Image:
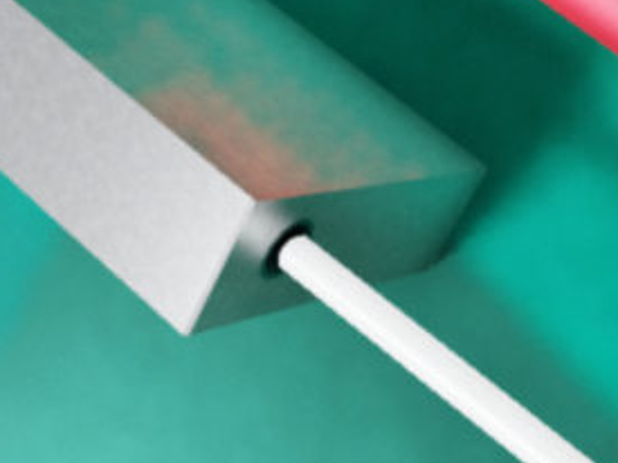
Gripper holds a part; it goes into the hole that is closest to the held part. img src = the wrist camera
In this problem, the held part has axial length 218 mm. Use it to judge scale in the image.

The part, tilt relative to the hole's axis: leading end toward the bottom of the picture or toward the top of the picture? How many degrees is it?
1° down
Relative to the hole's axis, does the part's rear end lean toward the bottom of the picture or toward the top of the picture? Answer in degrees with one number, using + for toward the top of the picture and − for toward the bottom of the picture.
1
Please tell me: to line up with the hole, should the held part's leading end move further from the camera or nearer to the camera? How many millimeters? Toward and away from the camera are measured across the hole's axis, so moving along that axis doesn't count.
2 mm further
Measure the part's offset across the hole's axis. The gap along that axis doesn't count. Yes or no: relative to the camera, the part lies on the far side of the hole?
No
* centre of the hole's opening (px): (287, 249)
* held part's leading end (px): (289, 248)
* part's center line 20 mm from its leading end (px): (417, 350)
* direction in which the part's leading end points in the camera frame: [-0.75, -0.59, 0.29]
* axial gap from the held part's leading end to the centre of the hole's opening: 1 mm
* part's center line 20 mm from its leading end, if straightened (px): (414, 353)
